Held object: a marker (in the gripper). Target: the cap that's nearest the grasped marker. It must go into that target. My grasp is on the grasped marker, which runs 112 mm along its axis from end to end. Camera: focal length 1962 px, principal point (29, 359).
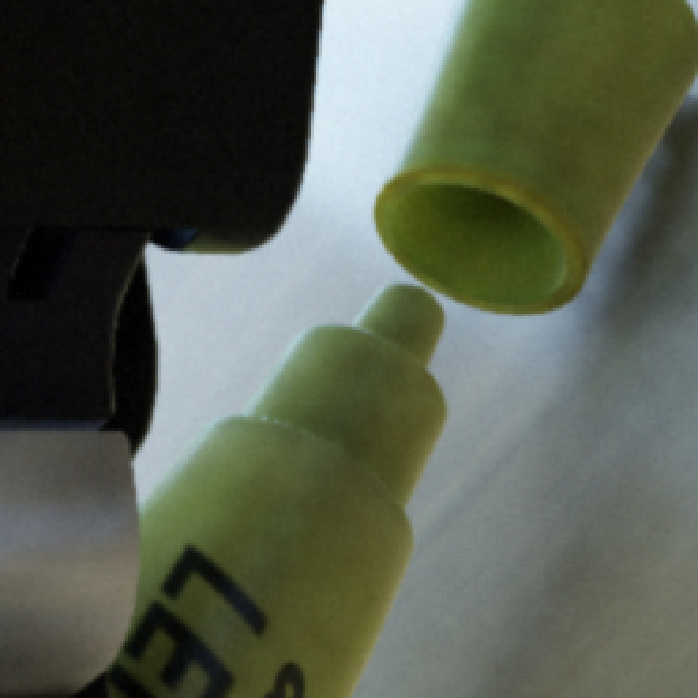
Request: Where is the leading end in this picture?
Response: (423, 287)

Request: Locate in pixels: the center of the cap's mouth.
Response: (476, 245)

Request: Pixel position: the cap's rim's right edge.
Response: (561, 283)

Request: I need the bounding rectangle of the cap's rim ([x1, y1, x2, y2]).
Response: [390, 184, 564, 304]

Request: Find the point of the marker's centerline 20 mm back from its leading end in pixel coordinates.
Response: (295, 506)

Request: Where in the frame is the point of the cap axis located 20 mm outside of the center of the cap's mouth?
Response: (369, 472)

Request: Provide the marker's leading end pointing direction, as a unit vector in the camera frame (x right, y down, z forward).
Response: [0.51, -0.73, 0.46]

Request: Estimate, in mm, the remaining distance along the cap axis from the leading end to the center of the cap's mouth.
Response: 5.4 mm

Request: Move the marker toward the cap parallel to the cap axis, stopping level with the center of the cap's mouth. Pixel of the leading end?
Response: (451, 229)

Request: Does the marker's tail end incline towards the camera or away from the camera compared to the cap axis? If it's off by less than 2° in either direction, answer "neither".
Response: towards

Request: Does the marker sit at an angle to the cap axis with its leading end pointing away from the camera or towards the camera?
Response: away

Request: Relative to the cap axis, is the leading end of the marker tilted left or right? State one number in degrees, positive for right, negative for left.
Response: 4

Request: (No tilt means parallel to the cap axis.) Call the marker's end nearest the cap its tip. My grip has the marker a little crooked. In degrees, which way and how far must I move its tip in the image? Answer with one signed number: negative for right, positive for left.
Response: 4°

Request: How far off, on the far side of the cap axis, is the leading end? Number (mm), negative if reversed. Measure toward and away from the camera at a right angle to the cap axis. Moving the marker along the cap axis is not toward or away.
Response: -0.6
